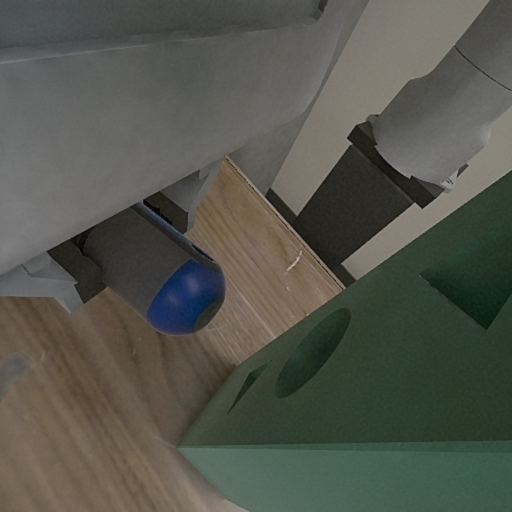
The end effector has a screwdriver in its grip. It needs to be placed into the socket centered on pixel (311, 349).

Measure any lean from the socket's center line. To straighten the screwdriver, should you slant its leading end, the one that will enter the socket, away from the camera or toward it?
away

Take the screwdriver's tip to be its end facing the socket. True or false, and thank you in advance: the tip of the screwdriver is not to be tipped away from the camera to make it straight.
False

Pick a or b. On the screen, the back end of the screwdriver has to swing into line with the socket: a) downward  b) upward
b

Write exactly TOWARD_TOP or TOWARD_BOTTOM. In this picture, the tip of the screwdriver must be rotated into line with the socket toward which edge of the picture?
TOWARD_BOTTOM

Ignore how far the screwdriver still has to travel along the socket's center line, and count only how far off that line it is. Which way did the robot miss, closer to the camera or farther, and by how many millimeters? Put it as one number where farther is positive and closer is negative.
+18.0 mm
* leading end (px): [212, 315]
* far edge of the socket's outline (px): [299, 344]
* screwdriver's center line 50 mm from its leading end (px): [121, 238]
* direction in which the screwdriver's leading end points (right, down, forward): [0.78, 0.59, -0.19]
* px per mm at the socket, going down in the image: 3.2
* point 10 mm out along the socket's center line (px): [286, 327]
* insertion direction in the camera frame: [0.75, 0.66, -0.10]

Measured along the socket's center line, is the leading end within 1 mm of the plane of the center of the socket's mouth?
no
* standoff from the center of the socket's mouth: 31.1 mm
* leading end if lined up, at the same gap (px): [237, 283]
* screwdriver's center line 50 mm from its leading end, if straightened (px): [120, 229]
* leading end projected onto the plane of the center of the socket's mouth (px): [274, 373]
